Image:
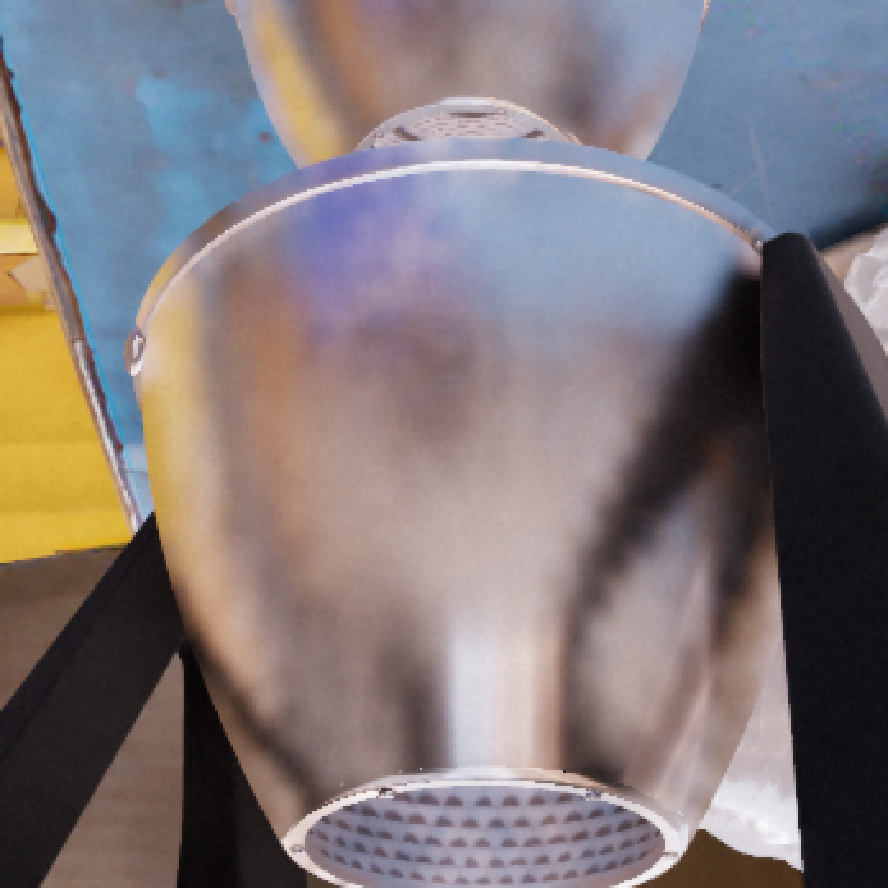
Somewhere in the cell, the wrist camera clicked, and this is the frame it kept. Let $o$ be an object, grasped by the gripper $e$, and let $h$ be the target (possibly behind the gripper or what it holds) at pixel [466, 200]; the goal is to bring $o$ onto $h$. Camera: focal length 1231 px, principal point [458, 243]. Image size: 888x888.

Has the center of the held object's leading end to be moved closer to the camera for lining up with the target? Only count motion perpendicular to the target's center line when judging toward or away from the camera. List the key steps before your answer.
Leading end at [481, 390], target at [466, 200]
Gap along the axis ≈ 31.2 mm
Pushed straight on, it lands at [482, 183]
Its miss has a component of 17.0 px closer to the camera
Scale that way ≈ 5.87 px/mm
Offset = 17.0 / 5.87 = 2.9 mm
Answer: no
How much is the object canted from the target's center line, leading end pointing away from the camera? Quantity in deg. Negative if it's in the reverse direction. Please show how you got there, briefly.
If it were straight, the object would be seen about 53° from end-on
It's seen about 54° from end-on
Its rear end leans 54 - 53 = 1° farther from the camera, so its leading end points closer to the camera
Answer: -1
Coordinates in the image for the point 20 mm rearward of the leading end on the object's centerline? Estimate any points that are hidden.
[482, 564]
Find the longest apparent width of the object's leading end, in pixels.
698
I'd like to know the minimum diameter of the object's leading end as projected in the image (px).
423
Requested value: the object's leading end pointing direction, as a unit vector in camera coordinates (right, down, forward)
[0.01, -0.73, 0.68]
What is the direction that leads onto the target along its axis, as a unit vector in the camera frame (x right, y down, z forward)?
[0.02, -0.73, 0.69]
